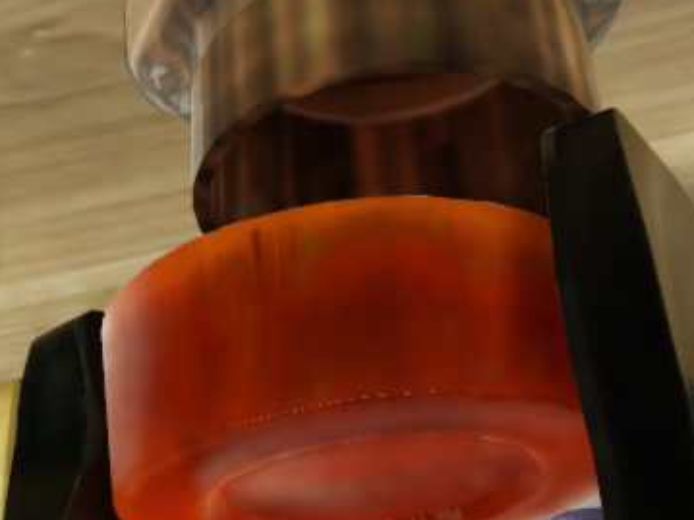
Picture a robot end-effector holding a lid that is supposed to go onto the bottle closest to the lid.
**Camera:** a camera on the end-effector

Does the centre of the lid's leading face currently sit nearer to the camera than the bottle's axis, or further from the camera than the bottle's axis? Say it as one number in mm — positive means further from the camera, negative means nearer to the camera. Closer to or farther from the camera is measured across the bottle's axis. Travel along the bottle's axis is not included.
6
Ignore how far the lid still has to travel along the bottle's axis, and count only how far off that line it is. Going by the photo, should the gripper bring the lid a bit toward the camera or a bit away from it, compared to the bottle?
A bit toward the camera, 6 mm.
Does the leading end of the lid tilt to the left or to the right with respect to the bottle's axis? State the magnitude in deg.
2° left
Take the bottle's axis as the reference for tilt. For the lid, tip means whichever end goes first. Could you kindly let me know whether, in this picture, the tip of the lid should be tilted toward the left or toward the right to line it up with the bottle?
The tip should be tilted toward the right.
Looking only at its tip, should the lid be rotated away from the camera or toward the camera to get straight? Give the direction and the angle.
Away from the camera, 6°
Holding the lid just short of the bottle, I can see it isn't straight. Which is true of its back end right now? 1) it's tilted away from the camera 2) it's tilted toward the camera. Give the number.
1
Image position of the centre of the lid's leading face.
(354, 317)
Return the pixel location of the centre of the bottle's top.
(403, 196)
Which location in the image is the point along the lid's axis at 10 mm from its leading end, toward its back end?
(367, 424)
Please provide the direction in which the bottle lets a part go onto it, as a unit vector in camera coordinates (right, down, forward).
[-0.06, -0.82, 0.57]
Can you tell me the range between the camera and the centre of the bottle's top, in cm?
12.8 cm
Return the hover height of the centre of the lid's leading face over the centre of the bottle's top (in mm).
8
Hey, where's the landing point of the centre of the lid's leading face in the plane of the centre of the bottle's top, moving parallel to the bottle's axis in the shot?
(347, 239)
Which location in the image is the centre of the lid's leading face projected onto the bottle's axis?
(412, 275)
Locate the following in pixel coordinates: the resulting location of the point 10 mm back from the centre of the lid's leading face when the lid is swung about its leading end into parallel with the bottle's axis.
(362, 420)
